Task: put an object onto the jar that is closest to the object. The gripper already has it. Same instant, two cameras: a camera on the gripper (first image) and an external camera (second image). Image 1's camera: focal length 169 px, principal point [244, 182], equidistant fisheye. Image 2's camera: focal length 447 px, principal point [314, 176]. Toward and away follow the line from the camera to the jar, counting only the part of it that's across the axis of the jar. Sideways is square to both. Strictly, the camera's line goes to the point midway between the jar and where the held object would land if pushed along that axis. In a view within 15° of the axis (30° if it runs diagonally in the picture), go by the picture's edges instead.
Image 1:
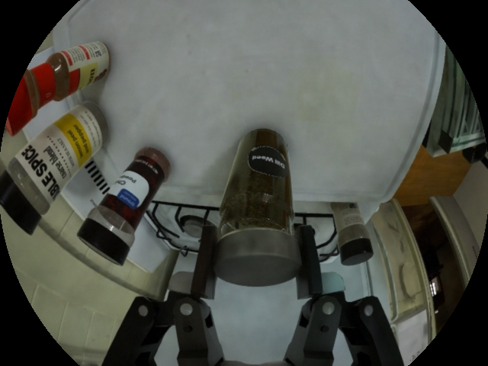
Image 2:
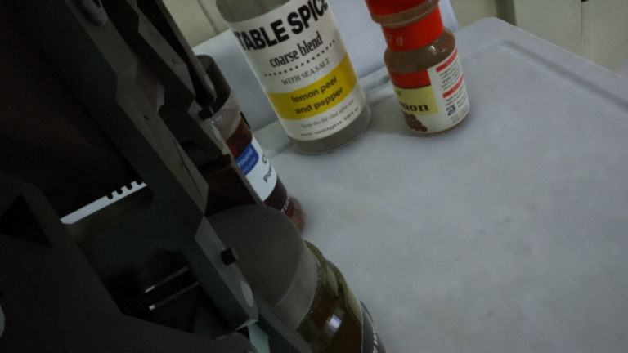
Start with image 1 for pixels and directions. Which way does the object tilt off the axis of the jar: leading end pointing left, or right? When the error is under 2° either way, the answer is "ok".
left
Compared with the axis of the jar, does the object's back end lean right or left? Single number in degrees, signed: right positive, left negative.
6
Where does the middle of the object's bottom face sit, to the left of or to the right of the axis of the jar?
right
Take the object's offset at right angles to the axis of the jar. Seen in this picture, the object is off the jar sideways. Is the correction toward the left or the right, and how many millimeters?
Toward the left, 2.5 mm
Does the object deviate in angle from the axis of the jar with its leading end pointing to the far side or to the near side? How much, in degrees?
far side, 6°
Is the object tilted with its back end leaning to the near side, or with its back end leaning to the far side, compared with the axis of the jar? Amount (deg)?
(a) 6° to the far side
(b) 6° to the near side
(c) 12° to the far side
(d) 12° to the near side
b
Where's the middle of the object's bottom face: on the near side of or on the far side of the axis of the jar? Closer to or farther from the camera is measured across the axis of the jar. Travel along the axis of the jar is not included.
far side
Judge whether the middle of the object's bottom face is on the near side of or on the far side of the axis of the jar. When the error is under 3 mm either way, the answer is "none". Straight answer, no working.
far side
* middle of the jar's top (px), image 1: [254, 237]
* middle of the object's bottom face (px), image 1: [257, 251]
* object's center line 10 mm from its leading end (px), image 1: [257, 268]
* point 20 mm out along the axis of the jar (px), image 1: [249, 273]
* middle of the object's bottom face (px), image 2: [244, 289]
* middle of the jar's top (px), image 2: [267, 286]
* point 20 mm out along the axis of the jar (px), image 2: [236, 246]
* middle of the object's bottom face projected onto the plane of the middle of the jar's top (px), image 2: [253, 299]
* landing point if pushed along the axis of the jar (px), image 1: [258, 242]
